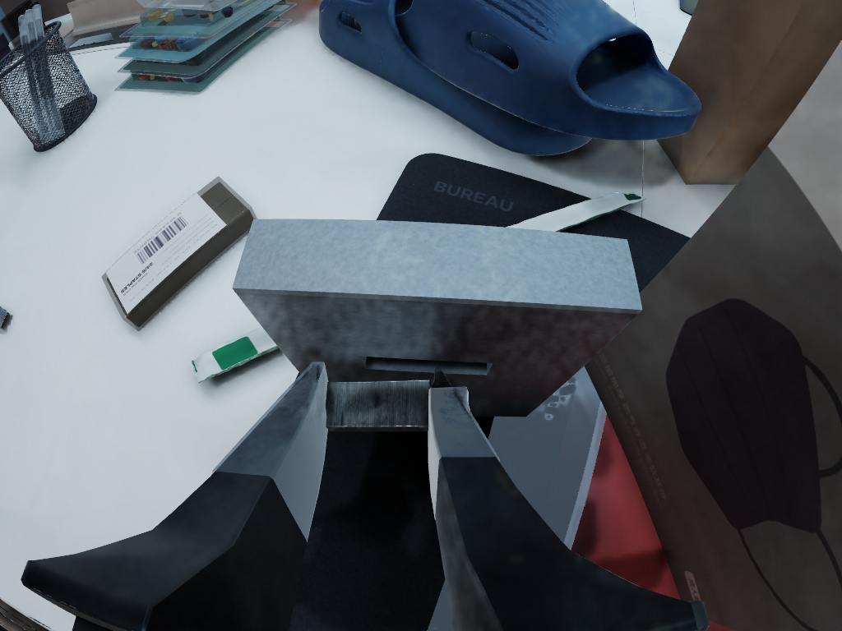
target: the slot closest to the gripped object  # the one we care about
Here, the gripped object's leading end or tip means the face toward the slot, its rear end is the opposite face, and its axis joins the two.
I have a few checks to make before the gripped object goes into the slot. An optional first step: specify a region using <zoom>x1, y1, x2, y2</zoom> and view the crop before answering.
<zoom>180, 260, 510, 590</zoom>
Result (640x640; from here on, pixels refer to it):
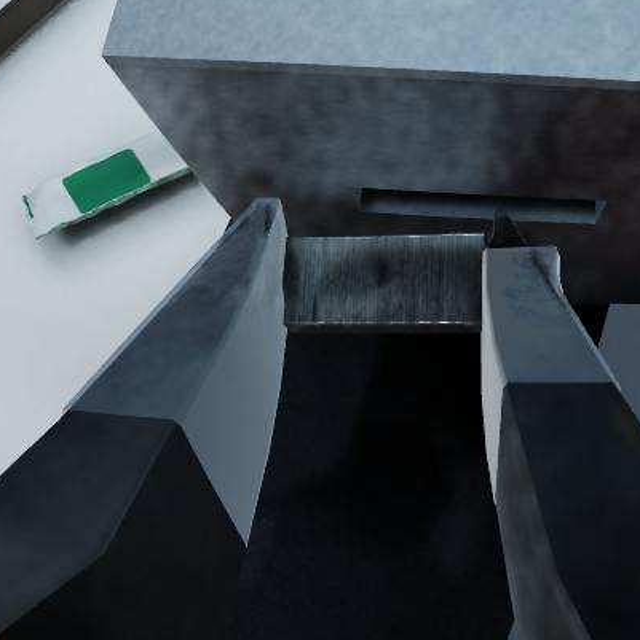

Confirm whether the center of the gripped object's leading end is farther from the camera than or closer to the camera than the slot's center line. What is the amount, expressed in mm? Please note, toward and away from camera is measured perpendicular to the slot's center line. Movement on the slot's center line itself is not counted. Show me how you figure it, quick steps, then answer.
Leading end at [380, 240], slot at [478, 207]
Gap along the axis ≈ 5.0 mm
Pushed straight in, it lands at [383, 206]
Its miss has a component of 6.8 px farther from the camera
Scale that way ≈ 2.26 px/mm
Offset = 6.8 / 2.26 = 3.0 mm
Final answer: 3.0 mm farther

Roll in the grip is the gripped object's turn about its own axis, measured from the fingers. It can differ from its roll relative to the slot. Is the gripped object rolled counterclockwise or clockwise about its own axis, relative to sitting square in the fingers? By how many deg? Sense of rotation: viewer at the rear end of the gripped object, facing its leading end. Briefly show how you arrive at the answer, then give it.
Across its leading end, its midline runs from [281, 242] to [487, 237]
Square in the fingers, that would run from [275, 237] to [488, 243]
So it's rolled about 10° counterclockwise
Final answer: 10 degrees counterclockwise

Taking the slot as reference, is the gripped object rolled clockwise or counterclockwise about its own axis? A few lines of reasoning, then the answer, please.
Across its leading end, its midline runs from [281, 242] to [487, 237]
Matched to the slot, that would run from [276, 237] to [488, 242]
So it's rolled about 10° counterclockwise
Final answer: counterclockwise

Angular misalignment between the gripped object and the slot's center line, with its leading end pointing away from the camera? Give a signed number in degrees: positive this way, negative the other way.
1

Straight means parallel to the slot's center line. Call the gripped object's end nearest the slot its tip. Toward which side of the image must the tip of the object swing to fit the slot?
Right

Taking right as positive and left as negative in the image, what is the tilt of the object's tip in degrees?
-2°

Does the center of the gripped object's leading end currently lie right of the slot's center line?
no

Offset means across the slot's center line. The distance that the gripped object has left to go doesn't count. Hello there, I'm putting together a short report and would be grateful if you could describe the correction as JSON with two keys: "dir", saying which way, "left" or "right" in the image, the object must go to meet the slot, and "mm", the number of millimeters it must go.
{"dir": "right", "mm": 13.0}

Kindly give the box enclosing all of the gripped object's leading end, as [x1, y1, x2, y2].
[273, 230, 490, 248]

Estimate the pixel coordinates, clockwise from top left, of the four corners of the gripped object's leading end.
[273, 236], [483, 230], [490, 243], [288, 248]

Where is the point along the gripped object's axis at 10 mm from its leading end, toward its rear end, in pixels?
[377, 311]

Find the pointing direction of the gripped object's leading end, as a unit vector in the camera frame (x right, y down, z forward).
[0.01, -0.89, 0.45]

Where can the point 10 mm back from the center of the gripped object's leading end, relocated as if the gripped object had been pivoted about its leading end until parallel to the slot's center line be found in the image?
[374, 311]

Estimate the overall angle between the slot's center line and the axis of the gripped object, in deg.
3
